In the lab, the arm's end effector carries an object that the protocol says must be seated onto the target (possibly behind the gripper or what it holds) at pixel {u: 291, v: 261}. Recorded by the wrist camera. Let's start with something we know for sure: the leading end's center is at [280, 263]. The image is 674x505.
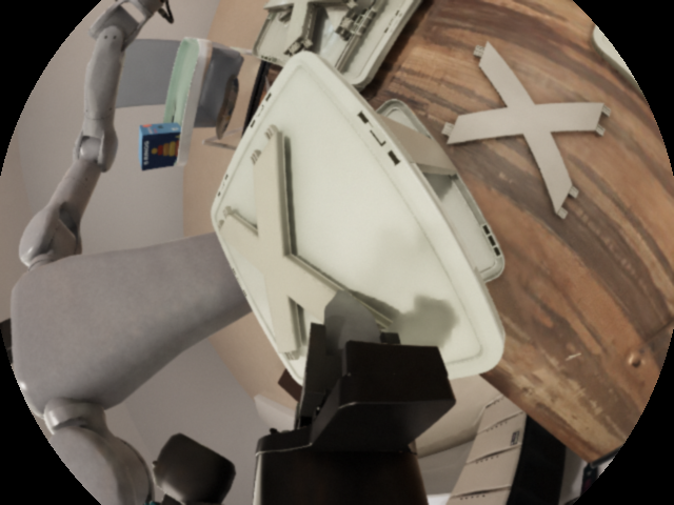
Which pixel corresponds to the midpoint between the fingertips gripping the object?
[336, 308]

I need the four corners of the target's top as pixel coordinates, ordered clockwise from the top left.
[301, 41], [511, 367], [298, 387], [208, 214]

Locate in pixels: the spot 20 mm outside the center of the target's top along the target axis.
[272, 268]

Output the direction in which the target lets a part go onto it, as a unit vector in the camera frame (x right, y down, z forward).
[0.62, -0.27, 0.74]

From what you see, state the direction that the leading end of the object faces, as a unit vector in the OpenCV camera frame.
[0.62, -0.26, 0.74]

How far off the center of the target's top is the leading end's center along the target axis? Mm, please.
4.8 mm

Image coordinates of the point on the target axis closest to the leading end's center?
[287, 263]

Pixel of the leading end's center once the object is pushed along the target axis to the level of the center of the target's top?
[284, 261]

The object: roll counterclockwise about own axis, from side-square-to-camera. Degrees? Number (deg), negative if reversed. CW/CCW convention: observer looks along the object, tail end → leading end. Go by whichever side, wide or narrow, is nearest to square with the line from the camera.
+12

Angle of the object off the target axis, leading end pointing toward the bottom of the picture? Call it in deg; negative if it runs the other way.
+1

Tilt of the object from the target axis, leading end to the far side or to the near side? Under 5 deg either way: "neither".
neither

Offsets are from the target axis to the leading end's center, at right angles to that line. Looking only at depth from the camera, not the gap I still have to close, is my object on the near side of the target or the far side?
It's on the far side.

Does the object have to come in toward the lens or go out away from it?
in

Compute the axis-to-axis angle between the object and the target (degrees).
1

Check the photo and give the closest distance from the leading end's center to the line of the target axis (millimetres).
10.0
